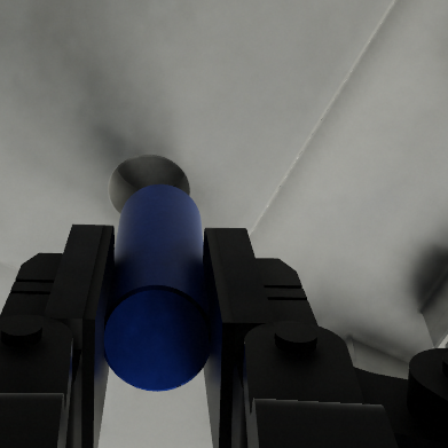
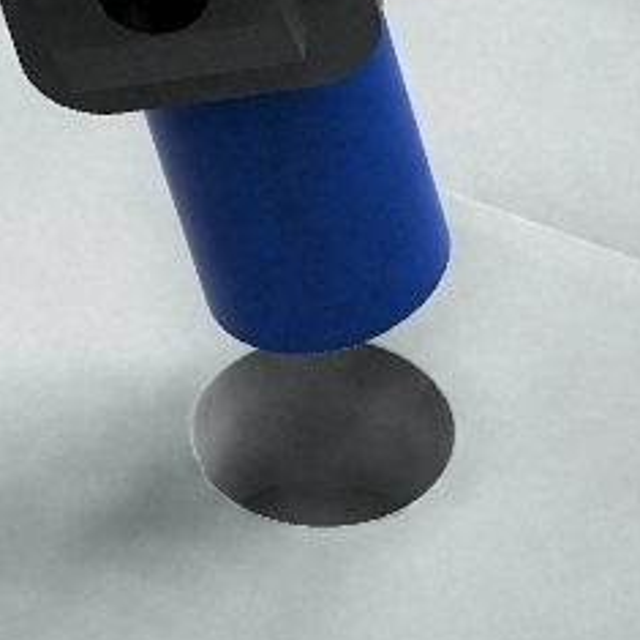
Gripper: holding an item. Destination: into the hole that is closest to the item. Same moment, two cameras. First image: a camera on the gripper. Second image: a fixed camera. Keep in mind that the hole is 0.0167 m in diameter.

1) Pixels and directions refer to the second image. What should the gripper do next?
Swing the item's tail end 14° right, pivoting on its leading end. Move the item 2.8 mm toward the camera. Then push it straight in.
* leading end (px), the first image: (160, 223)
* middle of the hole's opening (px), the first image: (148, 190)
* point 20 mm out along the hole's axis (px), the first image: (143, 246)
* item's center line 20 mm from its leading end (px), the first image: (159, 262)
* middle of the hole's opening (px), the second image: (322, 429)
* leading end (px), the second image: (328, 270)
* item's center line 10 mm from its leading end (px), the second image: (293, 157)
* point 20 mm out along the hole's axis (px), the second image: (325, 208)
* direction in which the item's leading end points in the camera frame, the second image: [0.28, 0.71, 0.65]
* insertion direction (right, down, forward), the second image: [0.05, 0.71, 0.71]
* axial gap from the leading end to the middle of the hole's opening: 11.7 mm
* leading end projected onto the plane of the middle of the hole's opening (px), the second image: (326, 398)
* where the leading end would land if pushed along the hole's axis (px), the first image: (162, 191)
